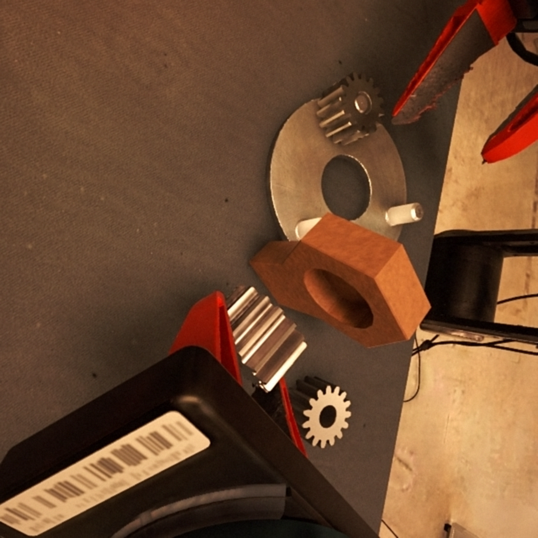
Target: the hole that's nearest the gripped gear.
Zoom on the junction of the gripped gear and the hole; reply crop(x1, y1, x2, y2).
crop(190, 140, 470, 420)
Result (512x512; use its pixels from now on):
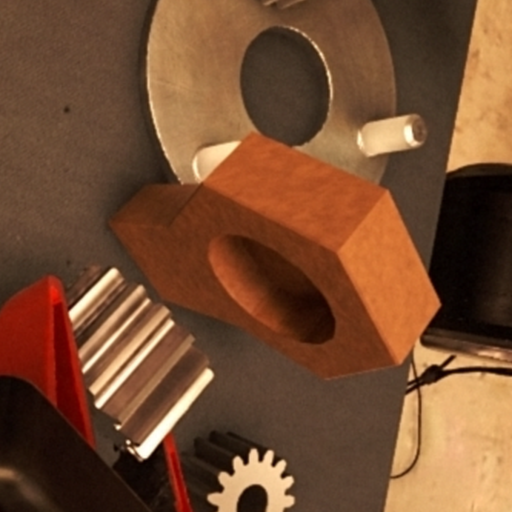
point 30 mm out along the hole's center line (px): [203, 368]
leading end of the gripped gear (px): [147, 323]
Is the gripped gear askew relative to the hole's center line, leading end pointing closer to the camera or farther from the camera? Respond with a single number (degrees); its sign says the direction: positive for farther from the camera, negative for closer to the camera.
0
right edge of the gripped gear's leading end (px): [211, 380]
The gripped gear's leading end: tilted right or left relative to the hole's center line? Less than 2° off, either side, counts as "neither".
neither
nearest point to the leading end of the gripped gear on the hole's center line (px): [193, 380]
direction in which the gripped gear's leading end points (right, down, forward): [0.65, -0.66, 0.37]
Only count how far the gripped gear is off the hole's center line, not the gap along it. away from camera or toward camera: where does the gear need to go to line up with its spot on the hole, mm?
away from camera, 11 mm
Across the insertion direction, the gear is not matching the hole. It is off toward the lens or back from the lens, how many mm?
Toward the lens, 11 mm.
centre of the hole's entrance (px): [268, 290]
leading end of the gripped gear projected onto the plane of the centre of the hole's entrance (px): [229, 233]
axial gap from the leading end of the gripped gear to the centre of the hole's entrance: 35 mm
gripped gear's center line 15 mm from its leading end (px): [107, 367]
